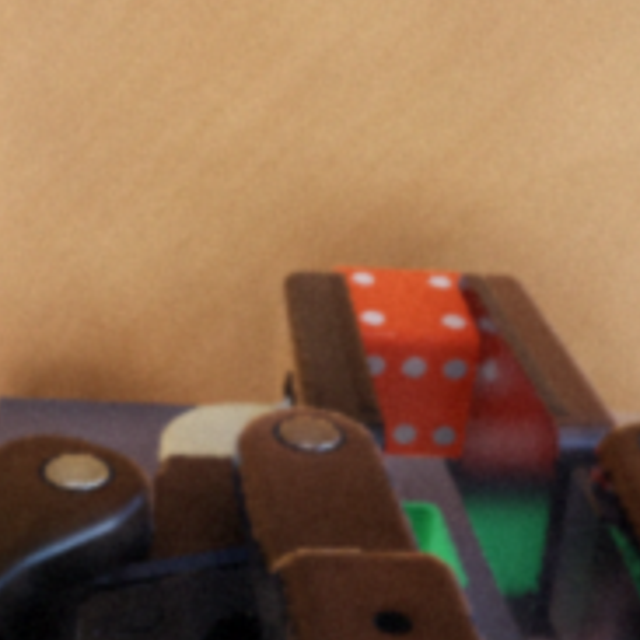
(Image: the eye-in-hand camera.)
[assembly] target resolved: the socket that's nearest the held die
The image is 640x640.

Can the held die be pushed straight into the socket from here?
No. Tilt the held die's tail end 7 degrees away from the camera, pivoting on its leading end. Shift the held die 4.5 mm toward the camera. Then push it straight in.

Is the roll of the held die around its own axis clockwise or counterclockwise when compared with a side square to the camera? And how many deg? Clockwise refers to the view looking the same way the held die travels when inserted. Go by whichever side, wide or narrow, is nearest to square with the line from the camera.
counterclockwise, 12 degrees

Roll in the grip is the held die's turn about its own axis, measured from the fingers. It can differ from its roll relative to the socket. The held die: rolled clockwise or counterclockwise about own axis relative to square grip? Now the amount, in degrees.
clockwise, 1 degree
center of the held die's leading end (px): (390, 420)
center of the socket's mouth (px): (373, 541)
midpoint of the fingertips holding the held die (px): (390, 352)
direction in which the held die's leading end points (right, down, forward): [-0.02, 0.90, 0.44]
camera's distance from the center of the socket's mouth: 17.8 cm
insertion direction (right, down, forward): [-0.03, 0.94, 0.33]
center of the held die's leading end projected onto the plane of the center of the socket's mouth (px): (379, 520)
